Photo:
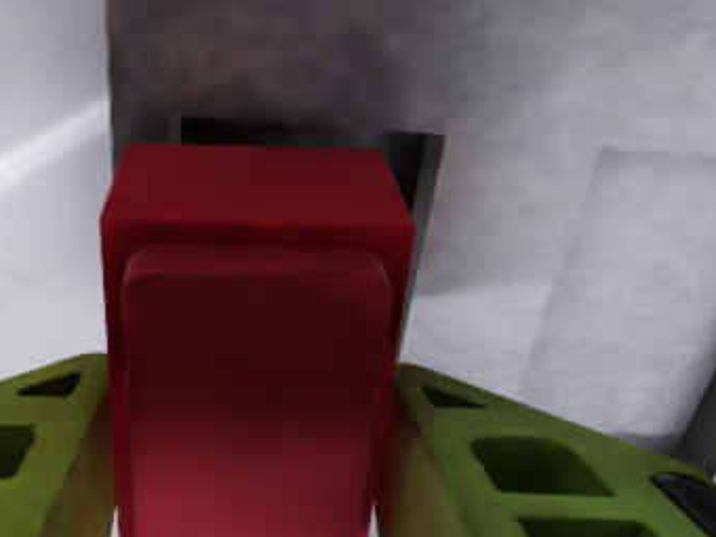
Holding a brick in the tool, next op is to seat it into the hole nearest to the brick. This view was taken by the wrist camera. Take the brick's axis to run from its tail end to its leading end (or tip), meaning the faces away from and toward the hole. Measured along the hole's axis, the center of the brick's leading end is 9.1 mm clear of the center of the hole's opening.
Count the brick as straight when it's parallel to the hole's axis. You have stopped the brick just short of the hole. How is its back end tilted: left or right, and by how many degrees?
Right, 4°
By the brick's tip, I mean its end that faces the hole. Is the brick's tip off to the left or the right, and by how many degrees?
The left, 4°
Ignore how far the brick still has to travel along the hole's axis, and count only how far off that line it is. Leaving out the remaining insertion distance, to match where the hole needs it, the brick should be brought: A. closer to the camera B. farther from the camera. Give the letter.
B
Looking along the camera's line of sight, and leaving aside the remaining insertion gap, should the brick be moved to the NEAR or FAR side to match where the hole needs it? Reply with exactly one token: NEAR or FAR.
FAR
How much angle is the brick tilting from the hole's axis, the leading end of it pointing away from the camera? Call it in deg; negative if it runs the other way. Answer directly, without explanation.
4
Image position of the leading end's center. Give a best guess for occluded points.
(245, 351)
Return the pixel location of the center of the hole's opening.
(286, 323)
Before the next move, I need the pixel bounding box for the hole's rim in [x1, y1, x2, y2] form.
[169, 114, 446, 479]
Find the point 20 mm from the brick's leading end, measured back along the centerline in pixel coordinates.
(247, 462)
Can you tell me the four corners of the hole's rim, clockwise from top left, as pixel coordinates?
(169, 114), (446, 134), (374, 479), (170, 460)
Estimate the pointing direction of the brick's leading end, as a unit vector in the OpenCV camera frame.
[0.00, -0.43, 0.90]
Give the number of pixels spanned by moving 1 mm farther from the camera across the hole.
4.9
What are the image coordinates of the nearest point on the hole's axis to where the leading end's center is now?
(285, 366)
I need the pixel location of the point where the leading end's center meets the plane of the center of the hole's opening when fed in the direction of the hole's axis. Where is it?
(248, 309)
